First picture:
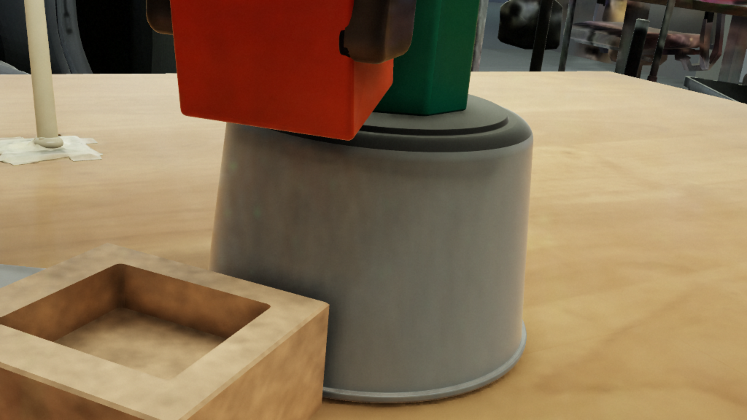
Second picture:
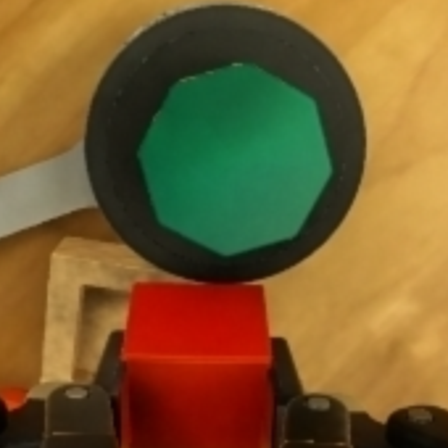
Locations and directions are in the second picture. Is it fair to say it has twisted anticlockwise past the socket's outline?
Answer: Yes
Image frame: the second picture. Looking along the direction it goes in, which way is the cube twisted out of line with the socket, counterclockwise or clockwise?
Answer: It's twisted 8° counterclockwise out of line.
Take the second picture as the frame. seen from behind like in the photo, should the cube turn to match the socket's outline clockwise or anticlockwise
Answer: clockwise
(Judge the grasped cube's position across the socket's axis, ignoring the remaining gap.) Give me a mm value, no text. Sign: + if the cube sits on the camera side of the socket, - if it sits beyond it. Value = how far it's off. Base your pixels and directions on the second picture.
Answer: 23.1
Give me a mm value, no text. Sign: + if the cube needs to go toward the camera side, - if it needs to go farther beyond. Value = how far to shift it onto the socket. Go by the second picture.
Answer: -23.1
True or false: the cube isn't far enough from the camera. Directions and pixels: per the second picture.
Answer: True
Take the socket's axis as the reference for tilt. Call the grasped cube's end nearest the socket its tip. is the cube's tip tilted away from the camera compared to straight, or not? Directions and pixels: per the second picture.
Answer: no
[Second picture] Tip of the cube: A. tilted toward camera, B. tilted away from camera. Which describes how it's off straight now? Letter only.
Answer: A
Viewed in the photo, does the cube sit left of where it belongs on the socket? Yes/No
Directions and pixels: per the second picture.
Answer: No
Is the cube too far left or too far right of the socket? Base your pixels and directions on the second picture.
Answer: right
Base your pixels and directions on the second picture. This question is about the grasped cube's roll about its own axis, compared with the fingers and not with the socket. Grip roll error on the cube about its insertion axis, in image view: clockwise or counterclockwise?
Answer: counterclockwise
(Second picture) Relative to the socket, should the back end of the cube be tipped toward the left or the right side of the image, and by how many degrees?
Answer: Toward the left side, 2 degrees
